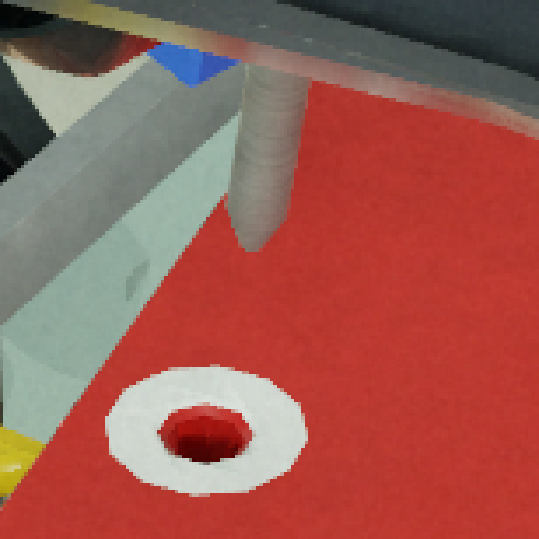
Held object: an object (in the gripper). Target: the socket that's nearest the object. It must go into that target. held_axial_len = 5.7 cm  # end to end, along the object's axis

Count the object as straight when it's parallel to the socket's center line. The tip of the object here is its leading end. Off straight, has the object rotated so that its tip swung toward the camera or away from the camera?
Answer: Away from the camera
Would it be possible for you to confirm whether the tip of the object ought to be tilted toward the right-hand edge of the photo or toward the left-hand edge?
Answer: It ought to be tilted toward the right-hand edge.
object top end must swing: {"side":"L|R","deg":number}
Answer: {"side":"L","deg":6}
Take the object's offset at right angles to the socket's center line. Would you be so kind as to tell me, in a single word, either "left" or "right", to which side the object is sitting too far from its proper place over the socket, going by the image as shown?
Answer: right
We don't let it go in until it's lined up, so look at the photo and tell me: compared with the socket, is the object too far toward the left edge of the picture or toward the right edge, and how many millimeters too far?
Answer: Toward the right edge, 4.0 mm
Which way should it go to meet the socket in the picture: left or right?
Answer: Left
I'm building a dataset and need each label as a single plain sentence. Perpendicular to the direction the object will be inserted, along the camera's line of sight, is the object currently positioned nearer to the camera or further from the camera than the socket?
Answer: It is positioned nearer to the camera.
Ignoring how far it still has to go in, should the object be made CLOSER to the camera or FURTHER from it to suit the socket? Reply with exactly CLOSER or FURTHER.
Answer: FURTHER
